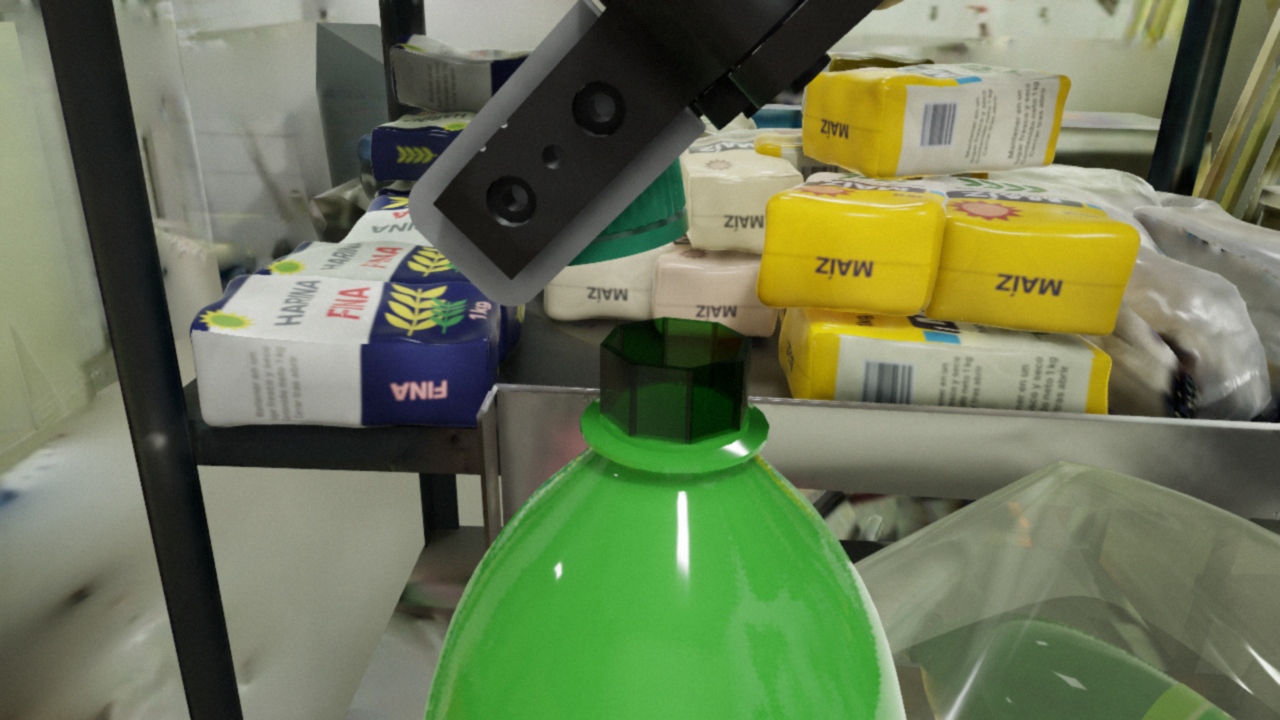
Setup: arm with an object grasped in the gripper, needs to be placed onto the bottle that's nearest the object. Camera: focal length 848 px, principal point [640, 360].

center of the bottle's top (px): [677, 341]
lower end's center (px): [592, 240]
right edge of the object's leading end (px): [689, 226]

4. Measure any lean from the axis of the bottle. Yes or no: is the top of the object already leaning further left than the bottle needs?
yes

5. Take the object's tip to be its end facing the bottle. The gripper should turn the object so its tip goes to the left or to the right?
So the tip goes to the left.

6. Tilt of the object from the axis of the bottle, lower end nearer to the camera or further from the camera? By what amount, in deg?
1 degree nearer
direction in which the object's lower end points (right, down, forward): [0.14, 0.93, 0.35]
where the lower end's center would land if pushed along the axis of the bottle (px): [592, 340]
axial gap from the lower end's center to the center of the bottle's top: 17 mm
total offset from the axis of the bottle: 14 mm
